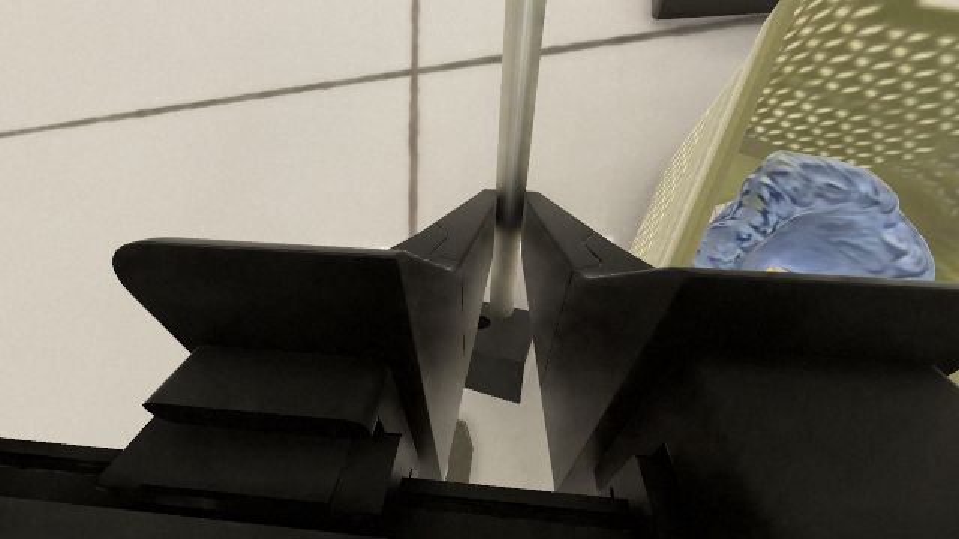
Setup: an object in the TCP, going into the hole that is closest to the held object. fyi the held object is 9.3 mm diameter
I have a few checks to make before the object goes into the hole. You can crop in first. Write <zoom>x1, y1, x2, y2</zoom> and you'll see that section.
<zoom>420, 210, 570, 360</zoom>
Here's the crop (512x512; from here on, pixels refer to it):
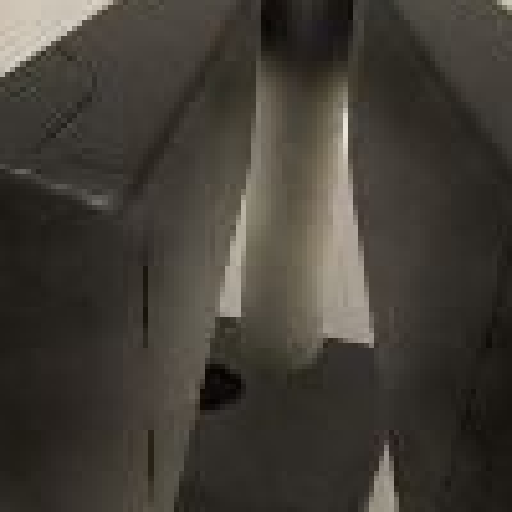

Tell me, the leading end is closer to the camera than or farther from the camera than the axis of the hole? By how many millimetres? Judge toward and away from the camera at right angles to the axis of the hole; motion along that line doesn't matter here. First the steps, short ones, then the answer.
Leading end at (278, 350), hole at (199, 384)
Gap along the axis ≈ 5.4 mm
Pushed straight in, it lands at (275, 390)
Its miss has a component of 1.0 px closer to the camera
Scale that way ≈ 4.64 px/mm
Offset = 1.0 / 4.64 = 0.2 mm
Answer: 0.2 mm closer

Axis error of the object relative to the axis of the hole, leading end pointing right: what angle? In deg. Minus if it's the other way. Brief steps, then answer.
Leading end at (278, 350)
30 mm back along its center line: (296, 120)
If it were straight, that would be at (296, 101)
The difference has a component of 0.7 px left
At about 9.8 px/mm, that's 0.7 / 9.8 = 0.1 mm
Its back end leans asin(0.1 / 30) = 0° that way
Answer: 0

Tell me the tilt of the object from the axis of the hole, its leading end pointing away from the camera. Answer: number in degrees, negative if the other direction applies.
+10

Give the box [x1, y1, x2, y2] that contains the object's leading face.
[238, 325, 318, 377]

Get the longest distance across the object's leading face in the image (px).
80

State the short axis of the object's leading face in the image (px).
52

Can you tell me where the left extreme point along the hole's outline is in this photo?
(155, 381)

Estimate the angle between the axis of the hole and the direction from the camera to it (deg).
57

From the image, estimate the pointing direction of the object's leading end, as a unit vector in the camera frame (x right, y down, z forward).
[-0.02, 0.85, 0.53]

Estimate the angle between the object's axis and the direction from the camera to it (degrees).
50

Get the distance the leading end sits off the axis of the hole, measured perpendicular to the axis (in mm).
9.0
